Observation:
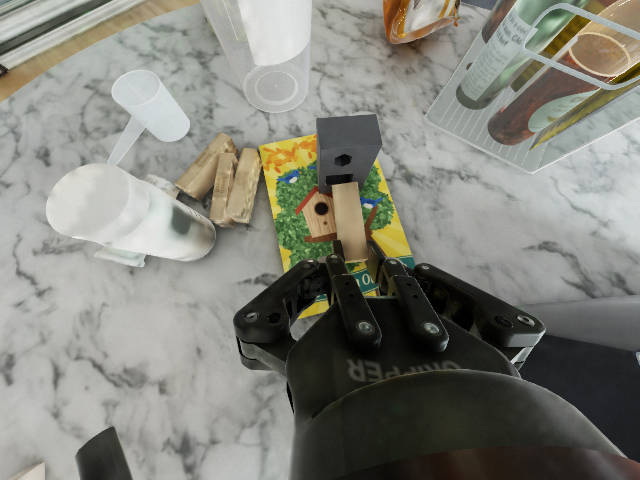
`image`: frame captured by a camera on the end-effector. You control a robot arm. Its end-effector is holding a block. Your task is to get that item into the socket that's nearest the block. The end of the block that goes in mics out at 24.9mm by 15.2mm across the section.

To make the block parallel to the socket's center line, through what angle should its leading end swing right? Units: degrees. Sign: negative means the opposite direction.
0

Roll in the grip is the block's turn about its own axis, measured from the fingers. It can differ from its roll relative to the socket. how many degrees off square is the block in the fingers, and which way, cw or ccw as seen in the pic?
8° ccw

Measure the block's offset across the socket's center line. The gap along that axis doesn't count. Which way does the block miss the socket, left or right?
right

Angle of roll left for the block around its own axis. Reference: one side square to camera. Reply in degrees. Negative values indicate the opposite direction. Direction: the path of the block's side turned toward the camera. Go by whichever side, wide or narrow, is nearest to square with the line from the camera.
-4

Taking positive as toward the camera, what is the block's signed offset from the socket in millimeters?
-8.5 mm

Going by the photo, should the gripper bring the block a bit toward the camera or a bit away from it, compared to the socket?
A bit toward the camera, 8.5 mm.
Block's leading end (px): (344, 187)
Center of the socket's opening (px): (339, 179)
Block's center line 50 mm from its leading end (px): (351, 235)
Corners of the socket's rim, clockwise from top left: (326, 175), (353, 173), (350, 182), (325, 184)
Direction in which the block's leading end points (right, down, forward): [-0.09, -0.96, 0.26]
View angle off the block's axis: 61°
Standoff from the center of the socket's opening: 4.3 mm
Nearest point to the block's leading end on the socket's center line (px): (339, 183)
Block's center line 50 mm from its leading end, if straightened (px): (351, 235)
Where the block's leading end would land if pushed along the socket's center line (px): (343, 183)
